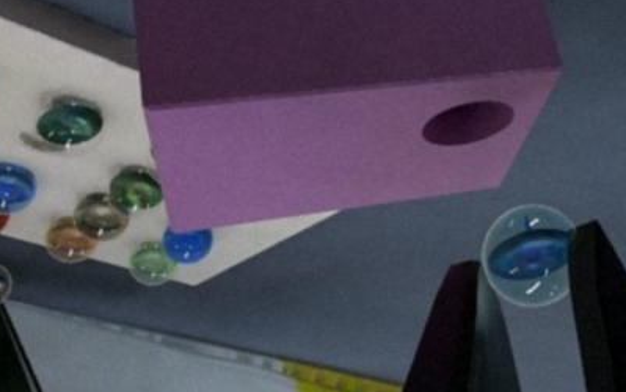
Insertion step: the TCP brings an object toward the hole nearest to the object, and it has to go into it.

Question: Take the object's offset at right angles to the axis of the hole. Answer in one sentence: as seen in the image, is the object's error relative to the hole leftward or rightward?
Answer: Its error is rightward.
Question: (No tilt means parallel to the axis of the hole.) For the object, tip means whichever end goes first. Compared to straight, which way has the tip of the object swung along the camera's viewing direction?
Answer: Away from the camera
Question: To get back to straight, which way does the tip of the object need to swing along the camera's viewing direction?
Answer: Toward the camera
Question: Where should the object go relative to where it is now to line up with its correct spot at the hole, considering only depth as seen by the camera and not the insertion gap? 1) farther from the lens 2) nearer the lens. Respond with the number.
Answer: 1
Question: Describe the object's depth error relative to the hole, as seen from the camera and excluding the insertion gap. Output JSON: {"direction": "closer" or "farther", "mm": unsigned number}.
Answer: {"direction": "closer", "mm": 3.2}
